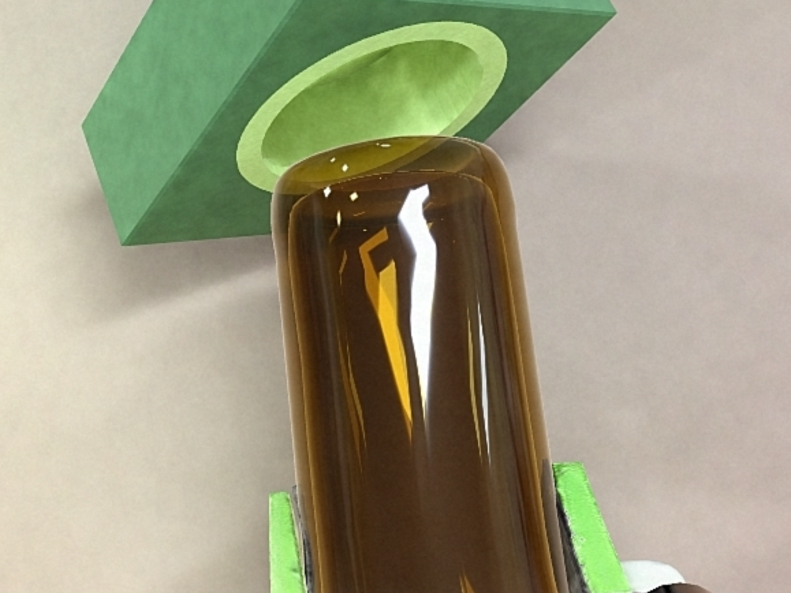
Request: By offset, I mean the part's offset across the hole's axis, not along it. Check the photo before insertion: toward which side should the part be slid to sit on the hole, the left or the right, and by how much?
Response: The right, 2.1 mm

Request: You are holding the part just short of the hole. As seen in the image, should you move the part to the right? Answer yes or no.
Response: Yes

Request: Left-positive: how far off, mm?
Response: 2.1 mm

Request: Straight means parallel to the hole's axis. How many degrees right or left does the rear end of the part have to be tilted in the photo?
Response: 17.1° right.

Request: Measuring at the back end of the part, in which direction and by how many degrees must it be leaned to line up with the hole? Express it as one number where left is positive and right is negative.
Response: -17.1°

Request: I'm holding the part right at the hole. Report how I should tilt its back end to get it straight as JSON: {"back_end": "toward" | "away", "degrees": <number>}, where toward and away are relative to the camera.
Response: {"back_end": "toward", "degrees": 6.9}

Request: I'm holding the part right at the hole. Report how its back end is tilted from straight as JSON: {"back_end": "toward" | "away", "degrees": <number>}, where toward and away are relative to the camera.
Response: {"back_end": "away", "degrees": 6.9}

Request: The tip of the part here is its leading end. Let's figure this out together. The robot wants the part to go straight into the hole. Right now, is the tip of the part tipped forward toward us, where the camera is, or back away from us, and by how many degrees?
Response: Forward toward us, 6.9 degrees.

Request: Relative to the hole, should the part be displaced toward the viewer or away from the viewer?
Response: Away from the viewer

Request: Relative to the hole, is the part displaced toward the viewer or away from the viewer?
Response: Toward the viewer
